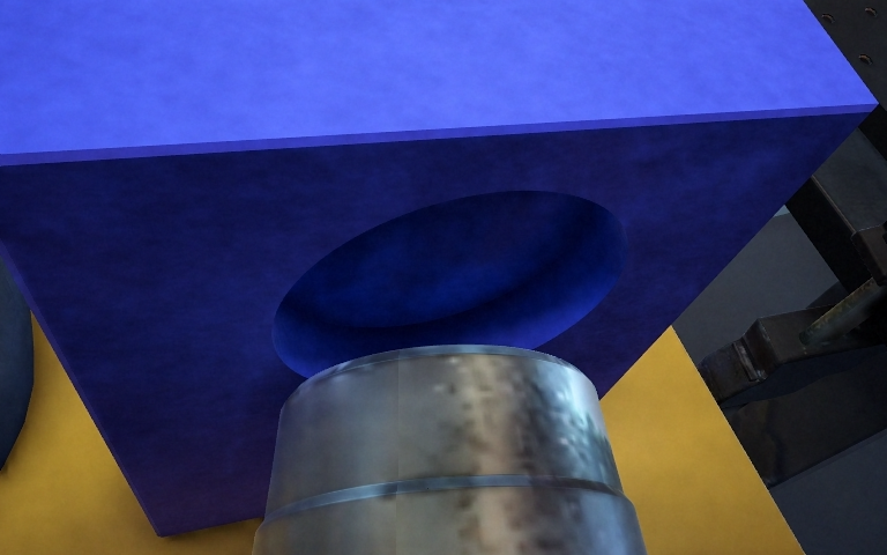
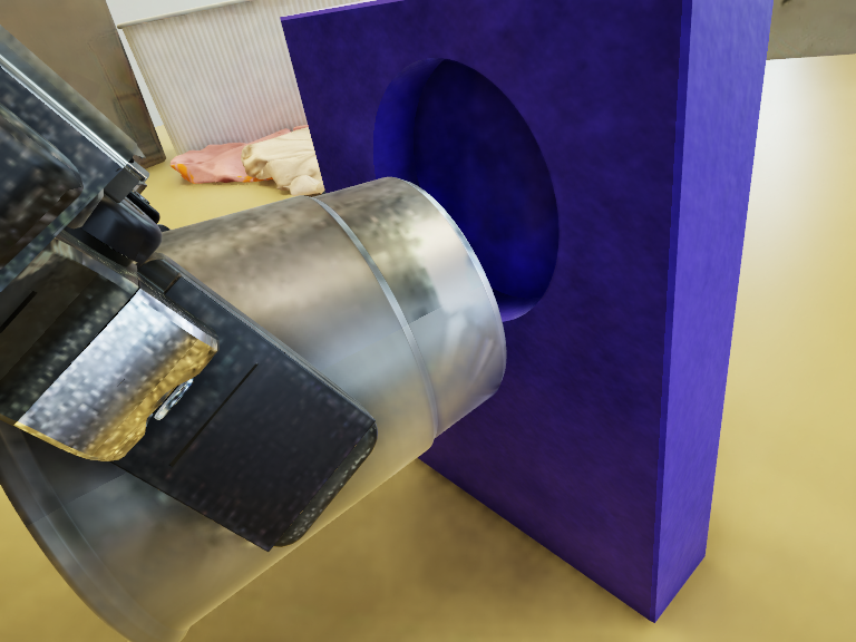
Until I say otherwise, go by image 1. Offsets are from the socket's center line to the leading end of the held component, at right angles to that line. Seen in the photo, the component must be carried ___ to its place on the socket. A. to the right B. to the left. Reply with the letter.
A
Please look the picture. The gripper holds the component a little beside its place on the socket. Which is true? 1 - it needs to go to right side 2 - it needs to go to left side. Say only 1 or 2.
1
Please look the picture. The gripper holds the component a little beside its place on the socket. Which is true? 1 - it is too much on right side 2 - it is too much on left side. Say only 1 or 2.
2
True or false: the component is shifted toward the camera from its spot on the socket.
False
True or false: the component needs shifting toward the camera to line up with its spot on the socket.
True
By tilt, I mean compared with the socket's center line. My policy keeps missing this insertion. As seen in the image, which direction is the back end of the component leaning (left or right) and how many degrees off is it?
Left, 11.0 degrees
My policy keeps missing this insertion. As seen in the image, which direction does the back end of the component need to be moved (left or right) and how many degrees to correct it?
Right, 11.0 degrees
